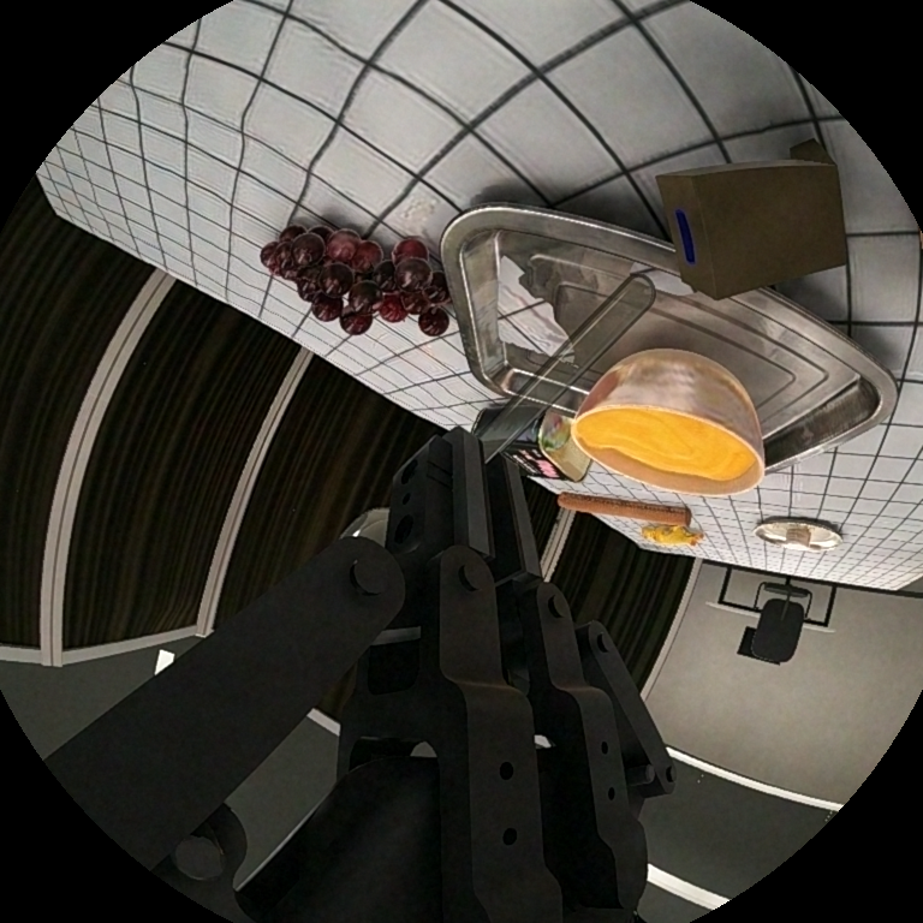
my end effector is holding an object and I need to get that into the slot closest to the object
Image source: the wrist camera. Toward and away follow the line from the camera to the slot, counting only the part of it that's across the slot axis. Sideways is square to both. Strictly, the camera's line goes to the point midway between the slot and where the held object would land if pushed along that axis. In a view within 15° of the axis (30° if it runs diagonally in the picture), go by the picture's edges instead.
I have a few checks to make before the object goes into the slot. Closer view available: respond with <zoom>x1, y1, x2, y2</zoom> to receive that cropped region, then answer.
<zoom>480, 150, 740, 410</zoom>
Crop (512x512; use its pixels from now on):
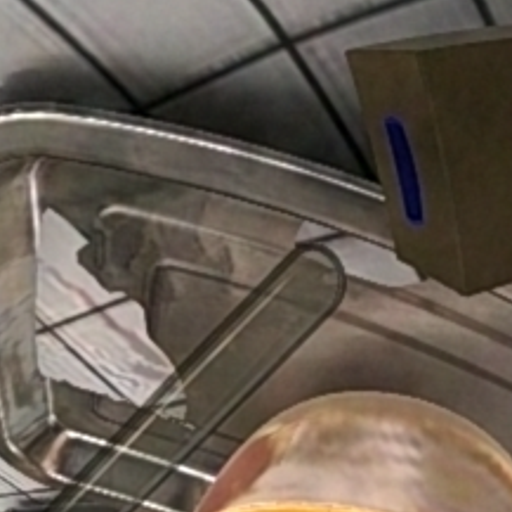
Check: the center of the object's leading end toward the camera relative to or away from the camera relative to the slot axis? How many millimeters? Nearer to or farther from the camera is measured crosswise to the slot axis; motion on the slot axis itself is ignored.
Away, 1.9 mm
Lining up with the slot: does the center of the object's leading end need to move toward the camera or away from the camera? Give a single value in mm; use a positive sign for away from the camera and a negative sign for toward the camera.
-1.9
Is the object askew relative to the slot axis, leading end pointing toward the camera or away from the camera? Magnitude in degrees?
Toward, 1°
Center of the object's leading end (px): [338, 256]
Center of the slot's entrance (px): [406, 172]
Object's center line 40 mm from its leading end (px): [124, 474]
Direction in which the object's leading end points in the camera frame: [0.64, -0.65, -0.40]
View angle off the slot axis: 60°
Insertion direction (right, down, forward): [0.90, -0.33, -0.28]
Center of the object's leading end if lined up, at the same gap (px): [321, 196]
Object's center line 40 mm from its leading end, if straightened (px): [46, 363]
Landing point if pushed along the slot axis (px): [421, 231]
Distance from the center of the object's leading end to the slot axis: 7.9 mm
